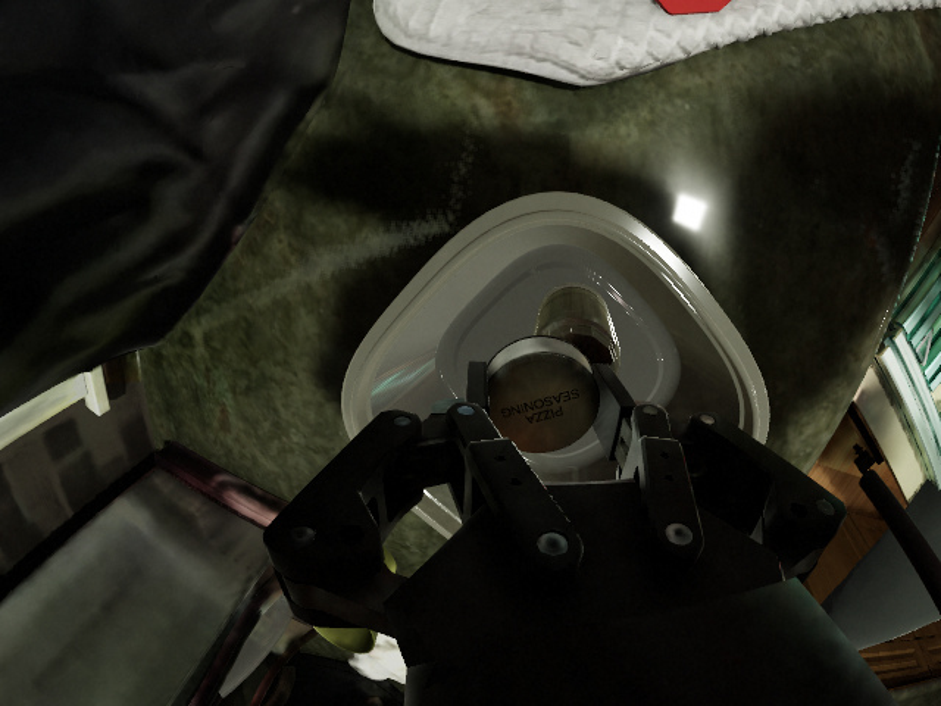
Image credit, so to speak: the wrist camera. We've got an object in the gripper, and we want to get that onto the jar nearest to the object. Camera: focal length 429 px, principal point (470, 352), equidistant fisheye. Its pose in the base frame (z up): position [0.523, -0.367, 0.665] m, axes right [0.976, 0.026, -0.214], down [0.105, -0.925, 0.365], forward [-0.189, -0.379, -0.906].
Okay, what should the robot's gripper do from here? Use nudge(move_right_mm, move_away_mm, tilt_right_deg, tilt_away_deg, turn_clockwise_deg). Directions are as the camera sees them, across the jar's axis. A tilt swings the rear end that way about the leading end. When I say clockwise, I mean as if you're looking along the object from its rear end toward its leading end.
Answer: nudge(14.2, -1.2, -9, -3, 0)

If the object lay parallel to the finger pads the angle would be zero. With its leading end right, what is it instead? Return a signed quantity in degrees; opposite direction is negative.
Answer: 4

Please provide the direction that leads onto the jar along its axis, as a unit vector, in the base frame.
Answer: [0.00, 0.00, -1.00]

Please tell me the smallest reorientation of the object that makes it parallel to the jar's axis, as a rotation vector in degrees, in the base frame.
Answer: [-3, -9, 0]

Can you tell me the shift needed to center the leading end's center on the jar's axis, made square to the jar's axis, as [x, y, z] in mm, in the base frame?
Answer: [14.1, 1.8, 0.0]
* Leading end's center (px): (538, 387)
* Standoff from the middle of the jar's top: 13.5 mm
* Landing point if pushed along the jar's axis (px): (540, 373)
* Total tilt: 10 degrees
